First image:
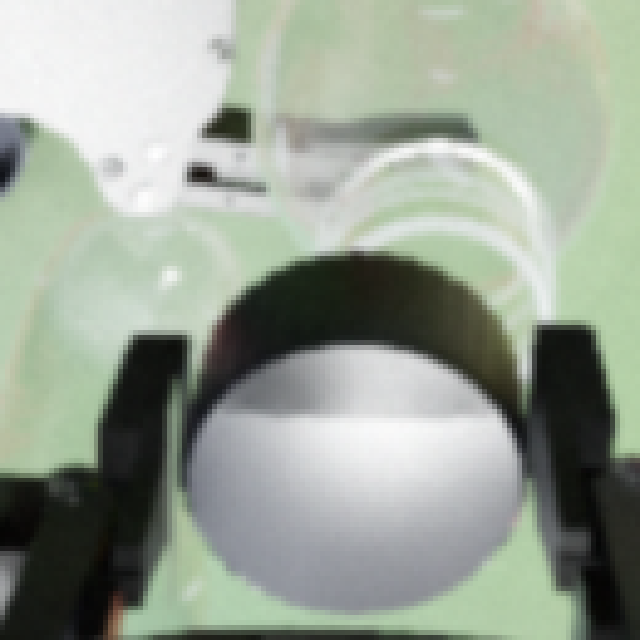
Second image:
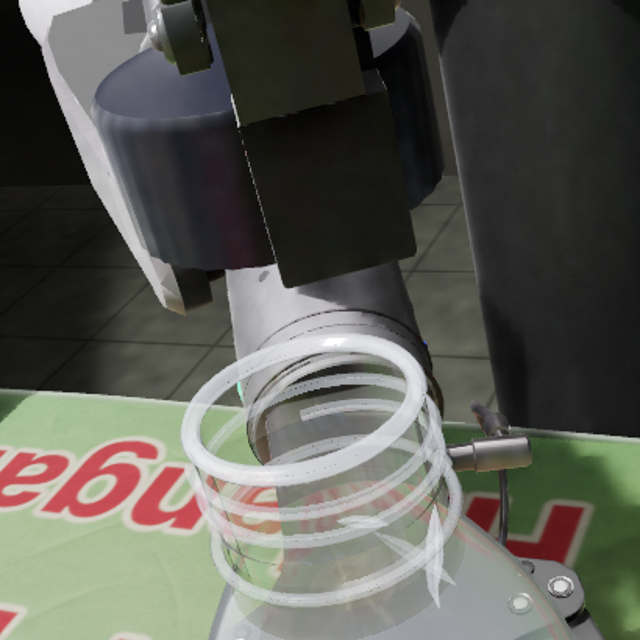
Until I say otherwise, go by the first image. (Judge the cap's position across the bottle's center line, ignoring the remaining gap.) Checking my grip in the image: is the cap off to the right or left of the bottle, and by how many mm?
Left, 10 mm
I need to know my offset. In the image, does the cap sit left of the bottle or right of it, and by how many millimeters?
Left of it, 10 mm
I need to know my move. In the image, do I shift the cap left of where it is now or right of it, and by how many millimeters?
Right of it, 10 mm
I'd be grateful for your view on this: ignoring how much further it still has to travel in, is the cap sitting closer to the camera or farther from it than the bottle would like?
closer
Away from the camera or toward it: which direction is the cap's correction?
Away from the camera.
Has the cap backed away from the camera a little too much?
No
